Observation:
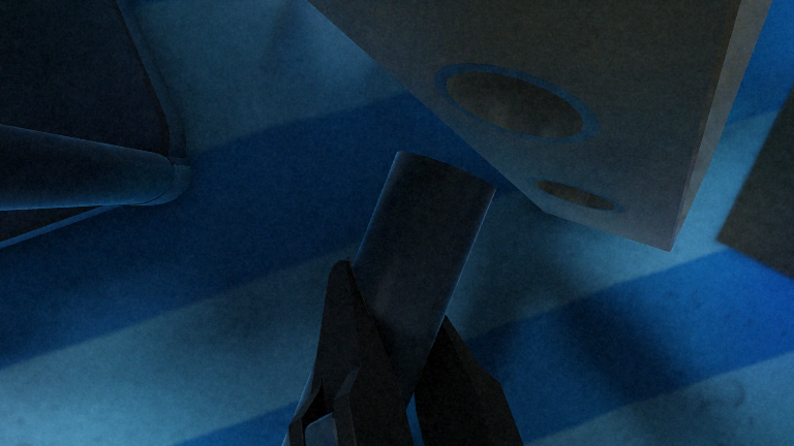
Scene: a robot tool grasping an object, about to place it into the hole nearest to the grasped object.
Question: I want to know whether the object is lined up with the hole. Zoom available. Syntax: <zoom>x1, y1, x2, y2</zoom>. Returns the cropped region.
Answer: <zoom>280, 0, 710, 430</zoom>
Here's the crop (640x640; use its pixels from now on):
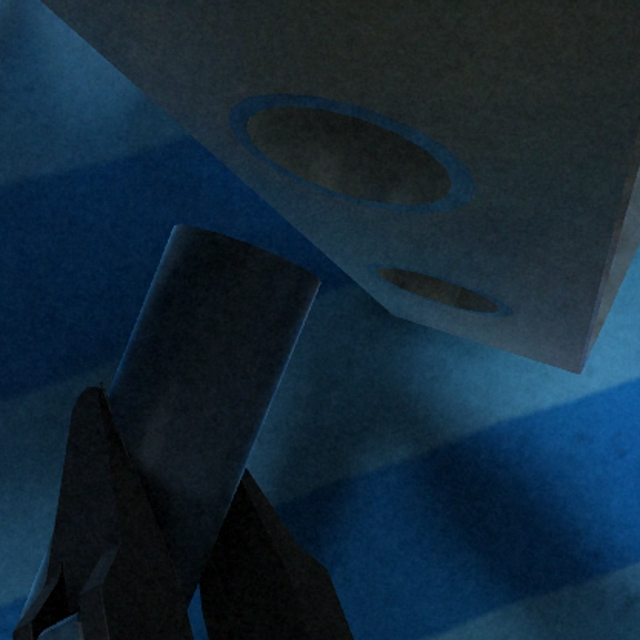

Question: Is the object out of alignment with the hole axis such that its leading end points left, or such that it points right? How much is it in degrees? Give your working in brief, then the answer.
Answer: Leading end at [246, 255]
30 mm back along its center line: [182, 415]
If it were straight, that would be at [180, 414]
The difference has a component of 2.1 px right
At about 5.7 px/mm, that's 2.1 / 5.7 = 0.4 mm
Its rear end leans asin(0.4 / 30) = 1° that way, so its leading end points left
=> Left, 1 degree

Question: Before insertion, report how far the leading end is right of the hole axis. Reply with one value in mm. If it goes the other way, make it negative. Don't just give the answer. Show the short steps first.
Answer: Leading end at [246, 255], hole at [343, 161]
Gap along the axis ≈ 15.4 mm
Pushed straight in, it lands at [280, 172]
Its miss has a component of 53.0 px left
Scale that way ≈ 6.42 px/mm
Offset = 53.0 / 6.42 = 8.3 mm
=> -8.3

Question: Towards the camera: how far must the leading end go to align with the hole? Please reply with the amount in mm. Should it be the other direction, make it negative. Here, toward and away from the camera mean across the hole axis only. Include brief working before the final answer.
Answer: Leading end at [246, 255], hole at [343, 161]
Gap along the axis ≈ 15.4 mm
Pushed straight in, it lands at [280, 172]
Its miss has a component of 31.7 px away from the camera
Scale that way ≈ 2.09 px/mm
Offset = 31.7 / 2.09 = 15.2 mm
=> 15.2
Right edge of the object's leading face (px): [320, 283]
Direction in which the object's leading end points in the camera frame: [0.37, -0.93, -0.04]
